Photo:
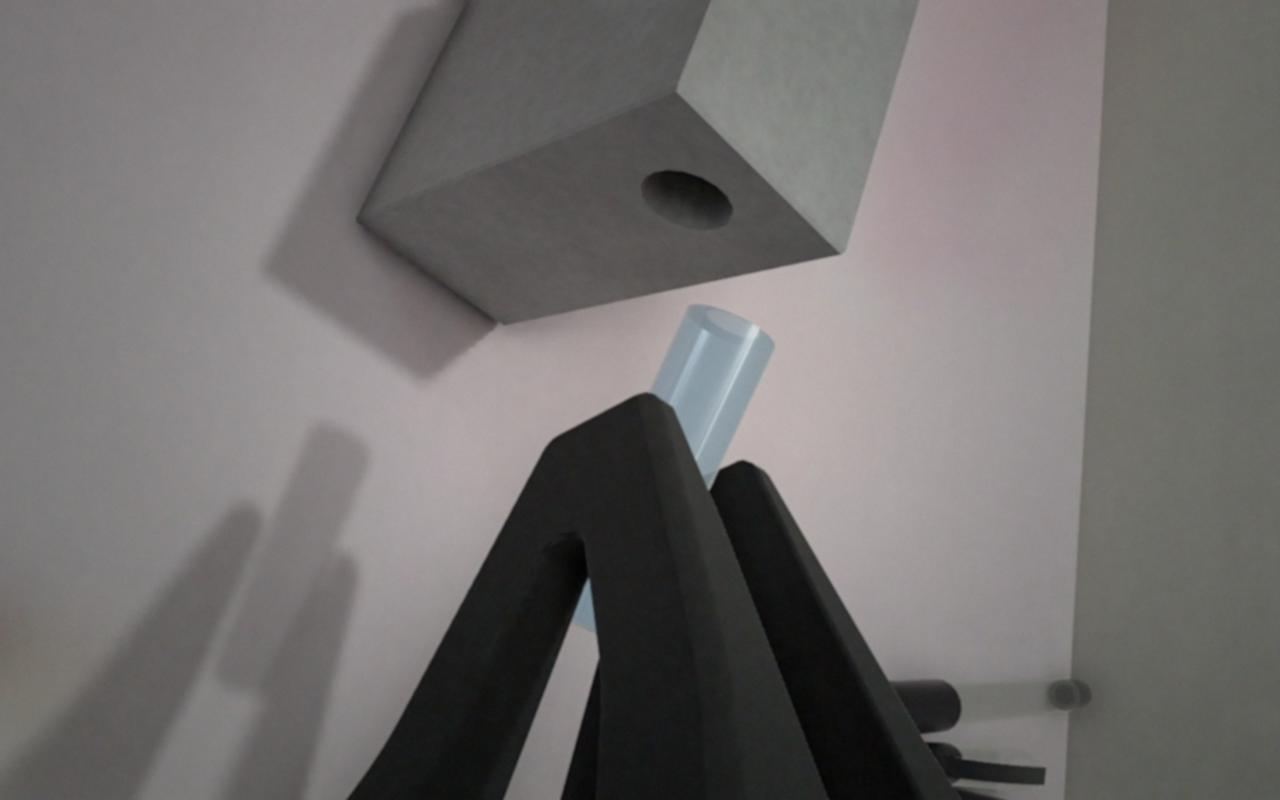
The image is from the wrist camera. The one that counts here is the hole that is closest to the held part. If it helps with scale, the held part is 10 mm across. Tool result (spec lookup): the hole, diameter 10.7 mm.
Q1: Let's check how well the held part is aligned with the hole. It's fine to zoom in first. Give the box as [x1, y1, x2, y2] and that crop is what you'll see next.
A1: [590, 30, 1070, 510]
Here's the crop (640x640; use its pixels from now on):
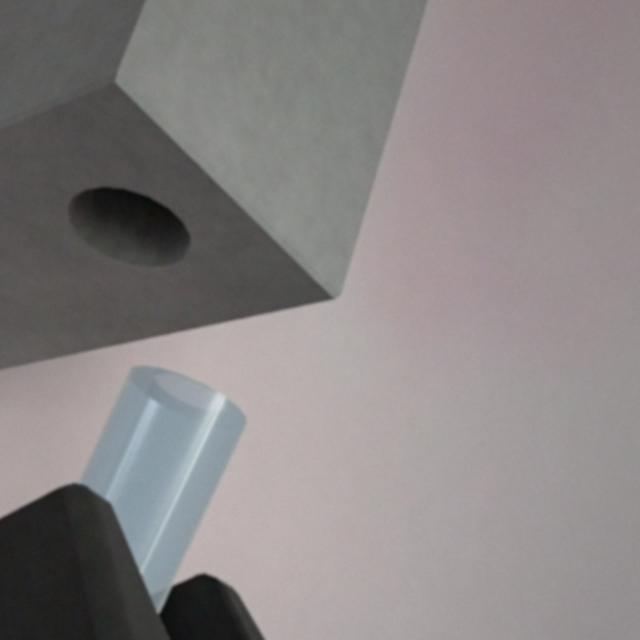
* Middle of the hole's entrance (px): (128, 228)
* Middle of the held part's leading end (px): (189, 392)
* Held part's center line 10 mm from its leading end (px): (136, 507)
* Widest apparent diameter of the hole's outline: 128 px
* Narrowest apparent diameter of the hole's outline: 70 px
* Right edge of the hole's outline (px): (190, 249)
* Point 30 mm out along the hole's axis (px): (8, 552)
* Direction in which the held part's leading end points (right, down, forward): [0.42, -0.89, 0.20]
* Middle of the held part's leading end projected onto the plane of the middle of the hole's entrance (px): (237, 248)
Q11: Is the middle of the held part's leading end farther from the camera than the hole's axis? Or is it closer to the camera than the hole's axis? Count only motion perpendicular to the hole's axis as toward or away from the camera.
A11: Closer
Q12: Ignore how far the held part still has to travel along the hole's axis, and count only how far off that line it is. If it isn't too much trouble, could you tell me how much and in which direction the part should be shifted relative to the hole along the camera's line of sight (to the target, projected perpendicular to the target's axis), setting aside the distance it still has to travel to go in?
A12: 2.4 mm away from the camera
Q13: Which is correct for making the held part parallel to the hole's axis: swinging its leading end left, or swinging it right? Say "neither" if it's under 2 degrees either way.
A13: Left
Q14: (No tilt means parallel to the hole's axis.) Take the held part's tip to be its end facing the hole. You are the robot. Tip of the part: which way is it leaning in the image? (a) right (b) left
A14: a
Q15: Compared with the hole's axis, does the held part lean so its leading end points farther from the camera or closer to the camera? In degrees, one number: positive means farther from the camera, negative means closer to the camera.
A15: -10
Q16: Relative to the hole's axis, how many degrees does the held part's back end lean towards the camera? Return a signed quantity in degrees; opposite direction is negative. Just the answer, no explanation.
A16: -10
